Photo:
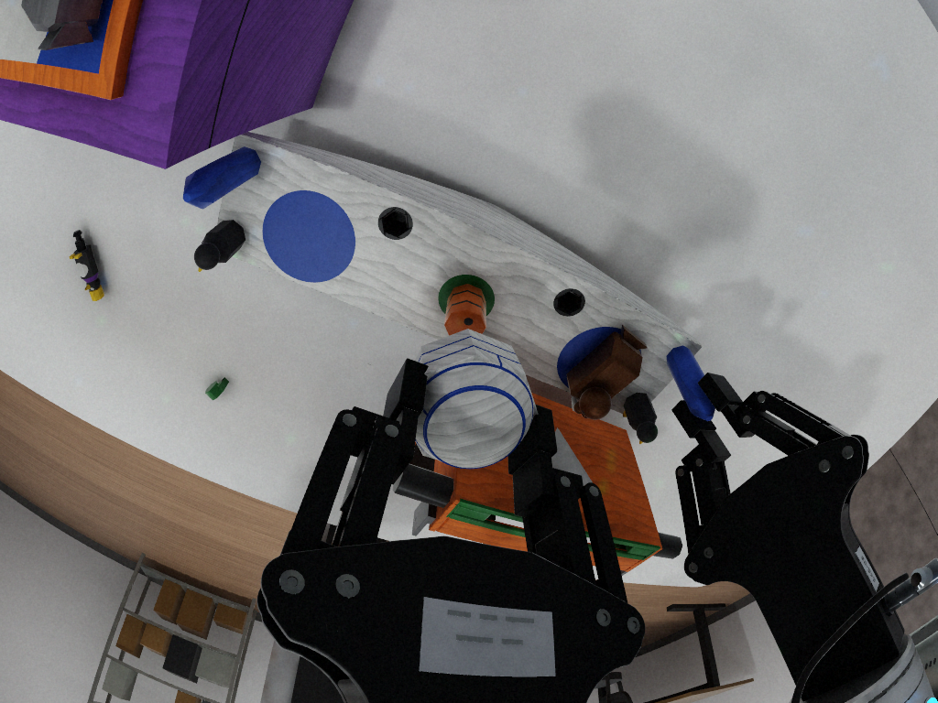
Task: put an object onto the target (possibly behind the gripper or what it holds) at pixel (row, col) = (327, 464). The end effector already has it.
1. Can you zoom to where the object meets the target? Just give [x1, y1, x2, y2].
[320, 270, 570, 520]
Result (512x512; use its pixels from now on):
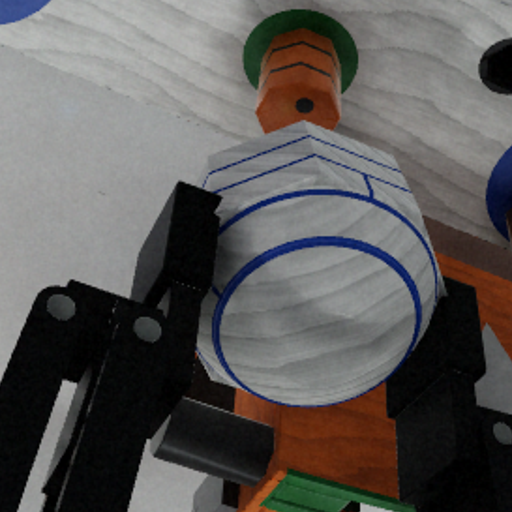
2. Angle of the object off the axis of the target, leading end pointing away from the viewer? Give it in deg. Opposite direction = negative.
12.1
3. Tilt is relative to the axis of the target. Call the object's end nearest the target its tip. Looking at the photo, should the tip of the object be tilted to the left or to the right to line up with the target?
To the right.
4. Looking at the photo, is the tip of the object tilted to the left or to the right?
To the left.
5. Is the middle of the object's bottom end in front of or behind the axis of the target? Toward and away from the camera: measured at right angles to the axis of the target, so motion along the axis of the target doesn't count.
Behind
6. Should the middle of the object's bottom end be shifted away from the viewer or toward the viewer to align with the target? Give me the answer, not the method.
Toward
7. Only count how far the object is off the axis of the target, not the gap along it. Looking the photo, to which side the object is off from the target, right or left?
Right
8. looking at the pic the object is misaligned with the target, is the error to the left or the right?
to the right
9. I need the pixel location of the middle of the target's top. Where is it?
(297, 117)
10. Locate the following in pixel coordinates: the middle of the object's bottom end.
(296, 235)
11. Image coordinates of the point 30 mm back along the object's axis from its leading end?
(322, 347)
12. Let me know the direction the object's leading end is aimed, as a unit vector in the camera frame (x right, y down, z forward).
[-0.12, -0.44, 0.89]
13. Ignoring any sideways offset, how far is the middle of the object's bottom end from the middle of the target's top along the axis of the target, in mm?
30 mm
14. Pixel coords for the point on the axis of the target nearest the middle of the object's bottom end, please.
(290, 222)
